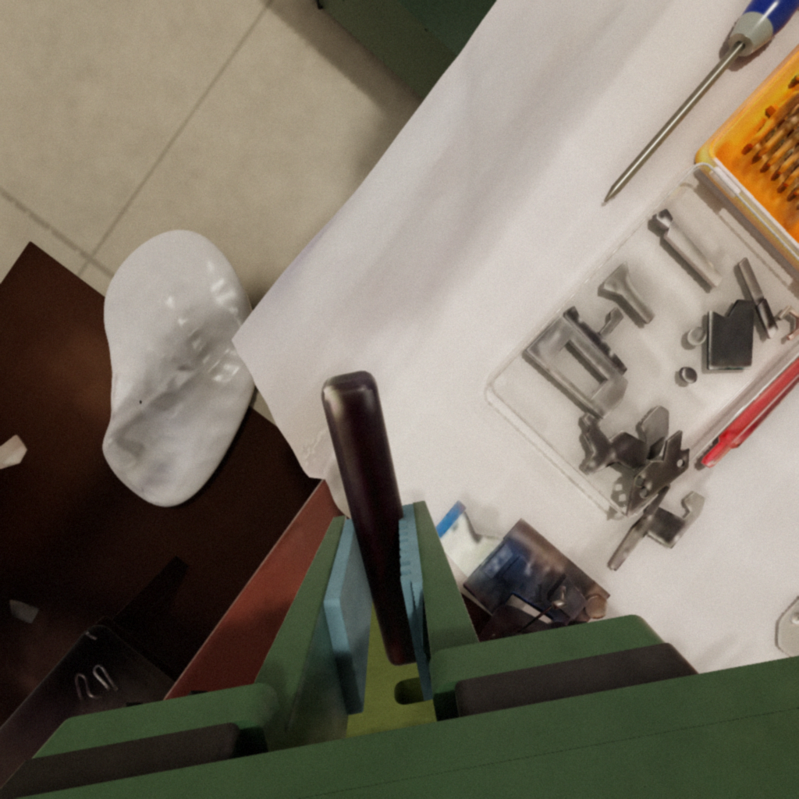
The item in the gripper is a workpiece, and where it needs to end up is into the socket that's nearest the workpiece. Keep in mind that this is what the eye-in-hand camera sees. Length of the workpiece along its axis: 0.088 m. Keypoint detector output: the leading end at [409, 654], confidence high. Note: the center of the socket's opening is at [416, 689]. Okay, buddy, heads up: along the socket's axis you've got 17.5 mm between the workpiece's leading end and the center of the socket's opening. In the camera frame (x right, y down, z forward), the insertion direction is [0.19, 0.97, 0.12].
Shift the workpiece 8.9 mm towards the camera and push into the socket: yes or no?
No. That move goes the wrong way. Tilt the workpiece's rear end 16° away from the camera, pivoting on its leading end. Shift the workpiece 8.9 mm away from the camera. Then slide it straight in.
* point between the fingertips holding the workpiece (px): [387, 552]
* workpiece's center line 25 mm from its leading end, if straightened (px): [393, 574]
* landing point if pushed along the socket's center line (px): [420, 709]
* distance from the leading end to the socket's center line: 8.9 mm
